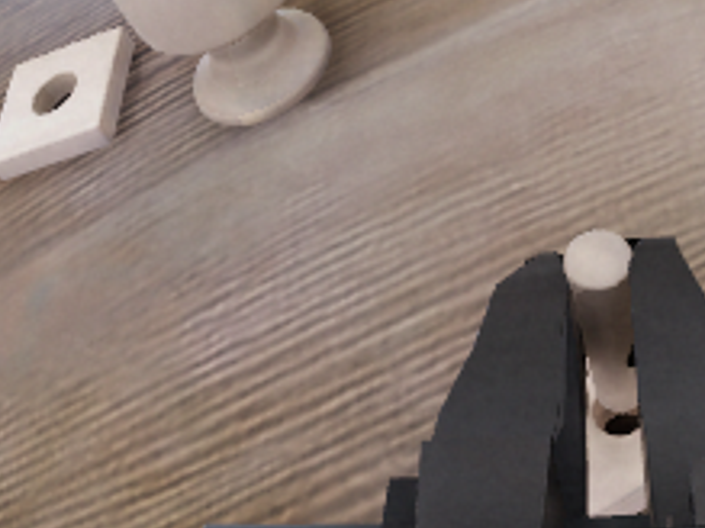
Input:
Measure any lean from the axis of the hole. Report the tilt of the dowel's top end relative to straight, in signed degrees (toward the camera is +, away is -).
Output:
+2°

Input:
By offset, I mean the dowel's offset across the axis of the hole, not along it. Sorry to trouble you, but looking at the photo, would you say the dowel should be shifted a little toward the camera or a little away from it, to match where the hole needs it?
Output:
toward

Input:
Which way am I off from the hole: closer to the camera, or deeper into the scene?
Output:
Deeper into the scene.
